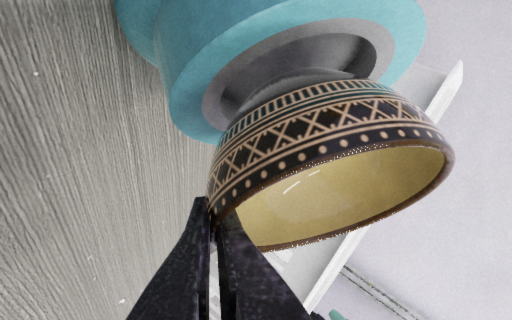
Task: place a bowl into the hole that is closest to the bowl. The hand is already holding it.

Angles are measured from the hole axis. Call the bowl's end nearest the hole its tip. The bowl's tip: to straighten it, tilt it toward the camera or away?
Toward, by 6°.
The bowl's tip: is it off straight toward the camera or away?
Away, by 6°.
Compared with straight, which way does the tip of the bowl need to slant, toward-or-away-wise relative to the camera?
Toward the camera
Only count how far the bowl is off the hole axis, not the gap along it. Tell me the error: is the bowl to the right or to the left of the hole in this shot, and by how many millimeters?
To the left, 5.5 millimeters
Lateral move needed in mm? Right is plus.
5.5 mm
